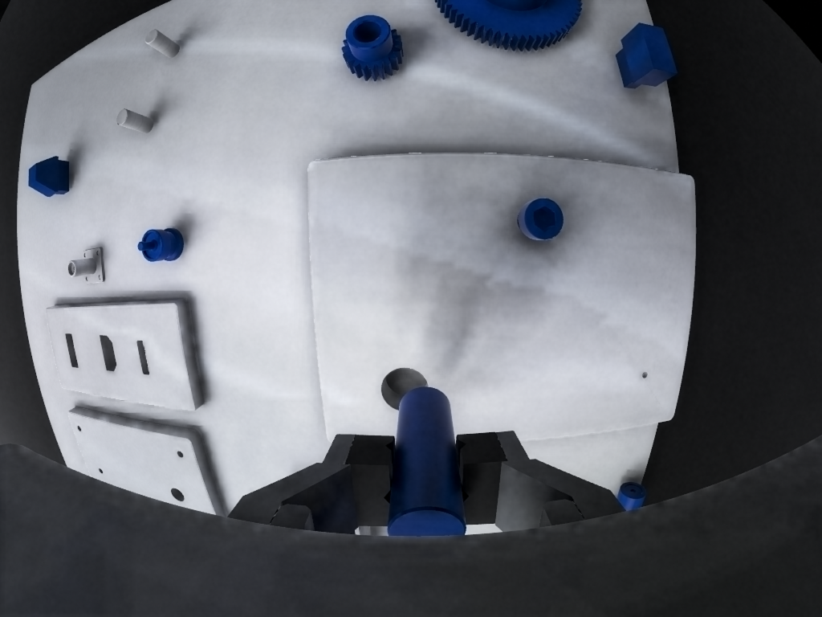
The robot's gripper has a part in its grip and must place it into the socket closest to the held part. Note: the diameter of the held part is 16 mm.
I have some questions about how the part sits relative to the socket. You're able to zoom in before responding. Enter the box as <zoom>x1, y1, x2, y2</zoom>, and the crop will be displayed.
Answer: <zoom>320, 370, 550, 600</zoom>
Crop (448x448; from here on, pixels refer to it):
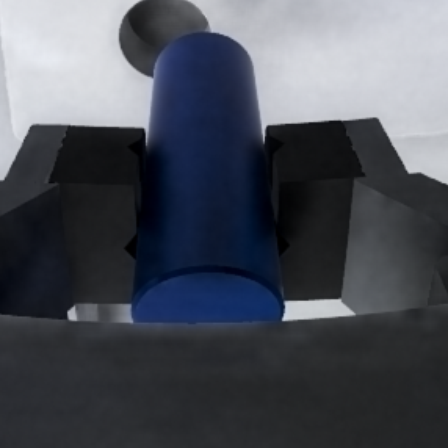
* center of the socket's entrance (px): (165, 38)
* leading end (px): (204, 73)
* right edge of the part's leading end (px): (253, 75)
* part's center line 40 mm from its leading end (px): (207, 256)
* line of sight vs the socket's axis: 24 deg
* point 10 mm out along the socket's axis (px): (162, 61)
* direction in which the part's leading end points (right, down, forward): [0.02, -0.29, 0.96]
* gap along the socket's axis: 16.1 mm
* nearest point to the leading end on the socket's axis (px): (160, 77)
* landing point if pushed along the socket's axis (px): (203, 34)
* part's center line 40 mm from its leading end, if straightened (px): (204, 229)

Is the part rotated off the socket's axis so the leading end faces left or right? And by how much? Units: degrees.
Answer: left, 1 deg

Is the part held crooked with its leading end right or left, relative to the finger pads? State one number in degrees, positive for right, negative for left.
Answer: 0

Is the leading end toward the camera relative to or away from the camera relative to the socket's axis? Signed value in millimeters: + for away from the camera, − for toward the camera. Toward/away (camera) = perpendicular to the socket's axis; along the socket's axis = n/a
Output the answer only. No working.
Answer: -1.2

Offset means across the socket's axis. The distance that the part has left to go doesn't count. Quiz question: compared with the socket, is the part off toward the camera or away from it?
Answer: Toward it

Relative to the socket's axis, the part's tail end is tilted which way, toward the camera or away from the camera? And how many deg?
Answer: away, 6 deg
